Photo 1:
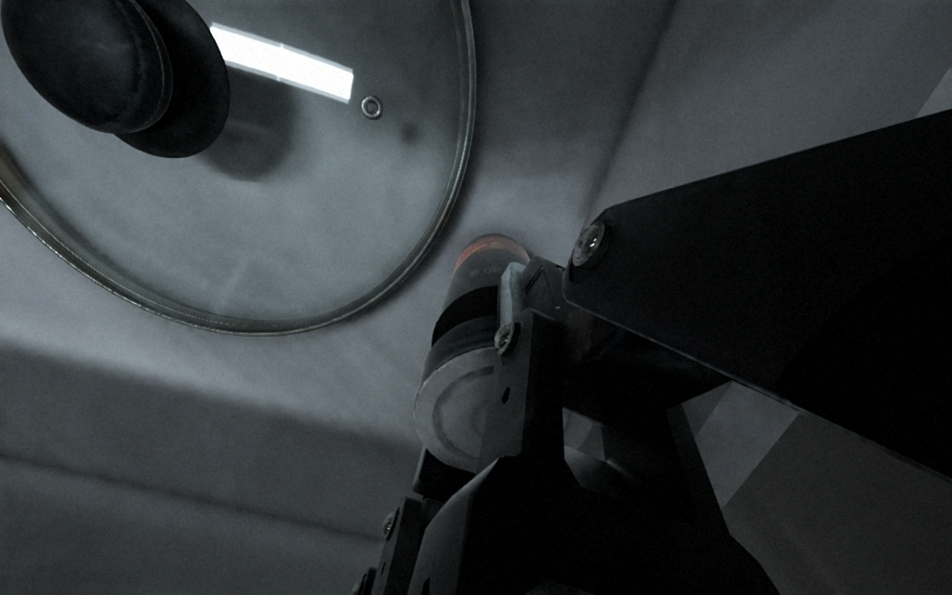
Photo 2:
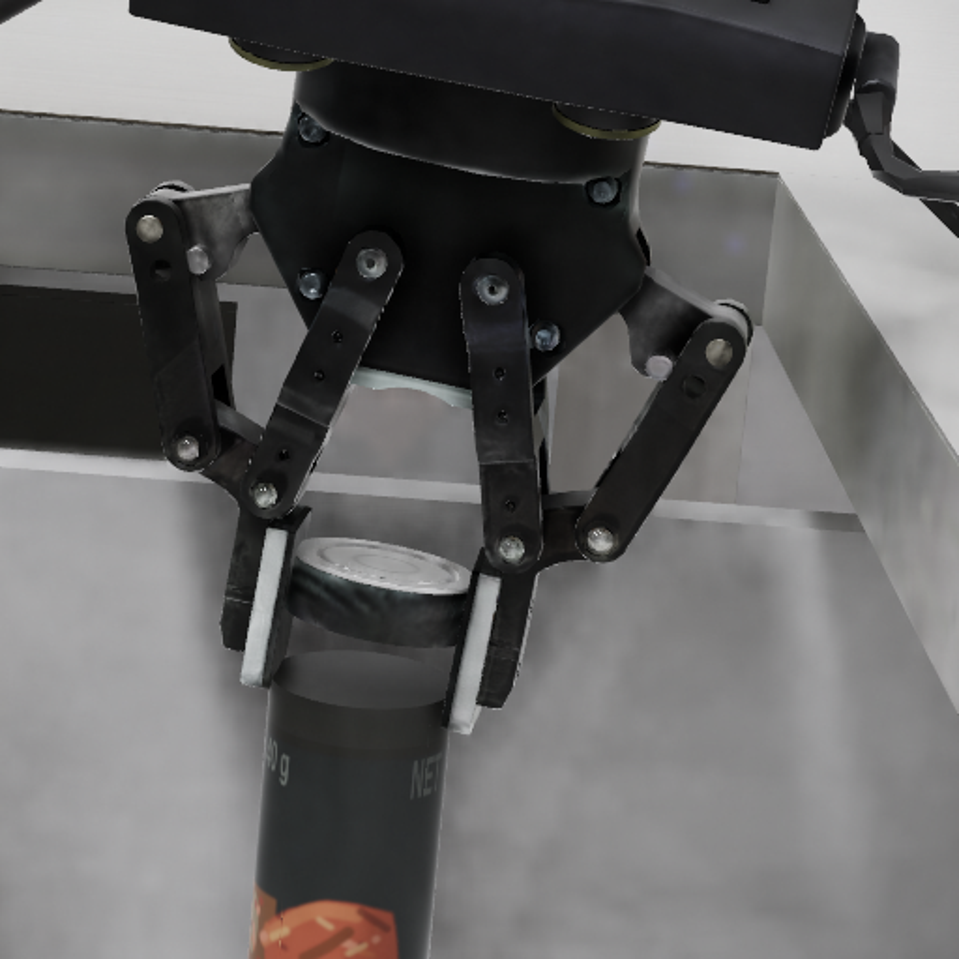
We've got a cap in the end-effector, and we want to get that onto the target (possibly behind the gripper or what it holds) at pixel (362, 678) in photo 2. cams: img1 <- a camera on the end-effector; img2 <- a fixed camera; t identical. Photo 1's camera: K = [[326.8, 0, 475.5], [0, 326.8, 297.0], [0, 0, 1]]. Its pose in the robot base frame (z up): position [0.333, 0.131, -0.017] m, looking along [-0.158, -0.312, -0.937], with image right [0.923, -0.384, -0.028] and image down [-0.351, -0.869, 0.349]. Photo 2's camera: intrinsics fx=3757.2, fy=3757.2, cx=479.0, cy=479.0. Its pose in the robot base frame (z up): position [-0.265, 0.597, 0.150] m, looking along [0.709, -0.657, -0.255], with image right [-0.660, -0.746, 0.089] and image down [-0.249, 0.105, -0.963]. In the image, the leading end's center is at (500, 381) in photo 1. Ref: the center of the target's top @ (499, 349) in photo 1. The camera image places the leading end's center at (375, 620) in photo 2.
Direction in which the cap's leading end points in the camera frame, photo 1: [0.00, -0.46, 0.89]
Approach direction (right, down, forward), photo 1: [0.03, -0.35, 0.94]
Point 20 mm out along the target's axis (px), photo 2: (369, 590)
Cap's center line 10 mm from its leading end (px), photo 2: (384, 576)
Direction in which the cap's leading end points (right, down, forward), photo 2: [-0.19, 0.96, 0.19]
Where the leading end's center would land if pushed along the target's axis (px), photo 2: (370, 679)
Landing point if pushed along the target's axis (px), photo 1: (498, 355)

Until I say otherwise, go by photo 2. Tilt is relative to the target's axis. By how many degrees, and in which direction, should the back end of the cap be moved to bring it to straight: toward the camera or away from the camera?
4°, toward the camera

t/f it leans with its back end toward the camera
false

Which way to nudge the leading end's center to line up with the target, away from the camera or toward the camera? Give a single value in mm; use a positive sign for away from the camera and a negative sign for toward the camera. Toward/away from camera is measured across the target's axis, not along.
0

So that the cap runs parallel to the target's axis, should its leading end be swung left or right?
Right
